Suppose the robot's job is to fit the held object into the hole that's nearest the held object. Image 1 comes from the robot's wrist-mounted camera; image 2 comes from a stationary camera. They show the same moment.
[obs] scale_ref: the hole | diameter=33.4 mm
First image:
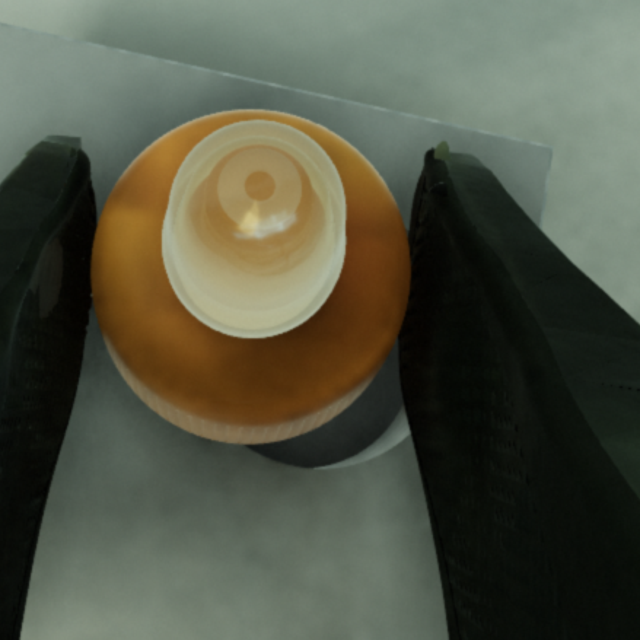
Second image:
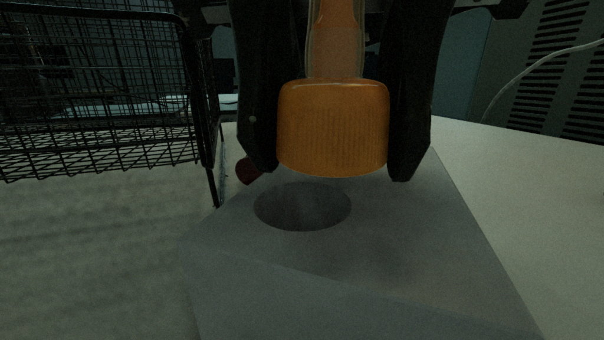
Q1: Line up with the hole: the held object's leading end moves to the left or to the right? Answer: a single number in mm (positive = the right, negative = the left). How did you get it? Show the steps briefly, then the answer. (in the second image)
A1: Leading end at (330, 155), hole at (302, 201)
Gap along the axis ≈ 17.7 mm
Pushed straight in, it lands at (328, 206)
Its miss has a component of 26.0 px to the right
Scale that way ≈ 2.96 px/mm
Offset = 26.0 / 2.96 = 8.8 mm
Answer: -8.8
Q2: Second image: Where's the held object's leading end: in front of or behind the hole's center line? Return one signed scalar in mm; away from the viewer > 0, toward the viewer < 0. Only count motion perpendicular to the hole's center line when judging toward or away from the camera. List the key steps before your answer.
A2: Leading end at (330, 155), hole at (302, 201)
Gap along the axis ≈ 17.7 mm
Pushed straight in, it lands at (328, 206)
Its miss has a component of 3.8 px toward the viewer
Scale that way ≈ 1.49 px/mm
Offset = 3.8 / 1.49 = 2.6 mm
Answer: -2.6
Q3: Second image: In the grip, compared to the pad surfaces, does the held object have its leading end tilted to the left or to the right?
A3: left
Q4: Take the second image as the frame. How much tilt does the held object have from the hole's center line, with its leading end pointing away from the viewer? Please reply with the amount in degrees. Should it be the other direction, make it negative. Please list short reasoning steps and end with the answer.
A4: Leading end at (330, 155)
30 mm back along its center line: (335, 44)
If it were straight, that would be at (334, 44)
The difference has a component of 0.4 px toward the viewer
At about 0.59 px/mm, that's 0.4 / 0.59 = 0.7 mm
Its top leans asin(0.7 / 30) = 1° that way, so its leading end points away from the viewer
Answer: 1
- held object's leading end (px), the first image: (248, 286)
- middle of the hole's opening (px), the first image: (317, 325)
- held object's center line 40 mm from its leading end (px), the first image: (252, 192)
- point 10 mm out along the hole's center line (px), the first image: (324, 314)
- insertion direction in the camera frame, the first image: [-0.02, 0.33, 0.94]
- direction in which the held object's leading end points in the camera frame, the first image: [-0.01, 0.35, 0.94]
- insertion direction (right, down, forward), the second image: [0.01, 0.93, 0.37]
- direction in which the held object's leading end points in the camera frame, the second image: [0.00, 0.92, 0.39]
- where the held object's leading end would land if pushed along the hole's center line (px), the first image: (245, 308)
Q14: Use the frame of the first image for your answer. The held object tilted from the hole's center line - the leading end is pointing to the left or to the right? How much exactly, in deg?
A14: right, 1°
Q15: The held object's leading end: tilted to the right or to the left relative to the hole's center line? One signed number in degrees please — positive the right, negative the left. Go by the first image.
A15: 1
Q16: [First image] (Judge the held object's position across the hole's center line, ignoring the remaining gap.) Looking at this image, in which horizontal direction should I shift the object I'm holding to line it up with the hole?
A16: To the right.
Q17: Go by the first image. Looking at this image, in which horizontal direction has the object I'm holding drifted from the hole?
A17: To the left.
